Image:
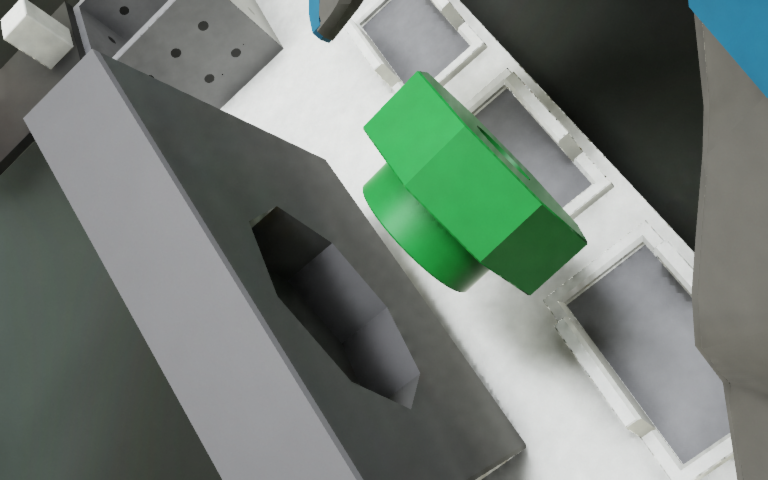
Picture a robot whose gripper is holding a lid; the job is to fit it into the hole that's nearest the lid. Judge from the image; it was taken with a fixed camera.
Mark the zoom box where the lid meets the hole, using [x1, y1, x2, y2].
[130, 50, 550, 470]
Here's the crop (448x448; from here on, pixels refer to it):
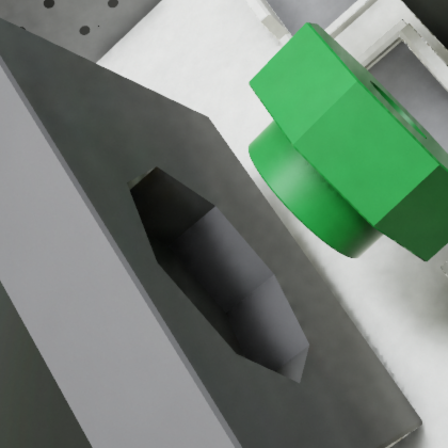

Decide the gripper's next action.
Tilt the lid's rear end 5° down in the image, pivoting on its leading end. Then guide it straight in.
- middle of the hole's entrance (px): (224, 269)
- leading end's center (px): (304, 200)
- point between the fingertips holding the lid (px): (391, 119)
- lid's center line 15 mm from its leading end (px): (364, 142)
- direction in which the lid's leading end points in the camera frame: [-0.69, 0.68, 0.23]
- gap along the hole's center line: 19.8 mm
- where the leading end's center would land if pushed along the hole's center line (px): (222, 267)
